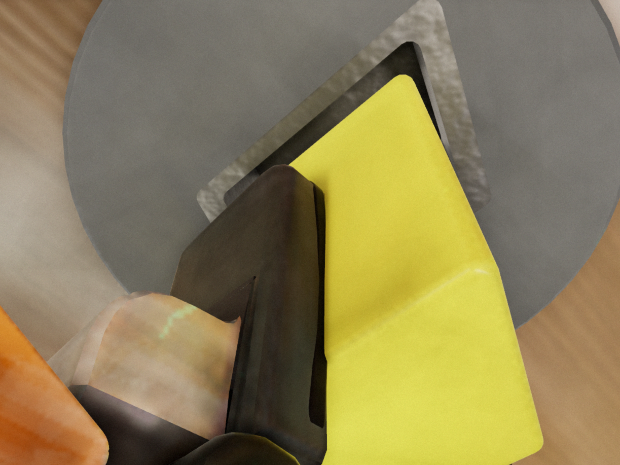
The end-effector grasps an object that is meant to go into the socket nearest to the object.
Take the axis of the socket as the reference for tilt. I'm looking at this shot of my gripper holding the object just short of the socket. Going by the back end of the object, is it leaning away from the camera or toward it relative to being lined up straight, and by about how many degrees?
Away from the camera, 2°

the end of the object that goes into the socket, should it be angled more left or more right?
right

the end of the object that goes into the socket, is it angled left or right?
left

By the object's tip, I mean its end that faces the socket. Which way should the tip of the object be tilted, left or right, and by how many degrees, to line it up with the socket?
Right, 3 degrees

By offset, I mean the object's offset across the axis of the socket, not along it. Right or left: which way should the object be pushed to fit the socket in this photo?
It should be pushed to the right.

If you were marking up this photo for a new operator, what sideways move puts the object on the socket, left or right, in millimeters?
Right, 2 mm
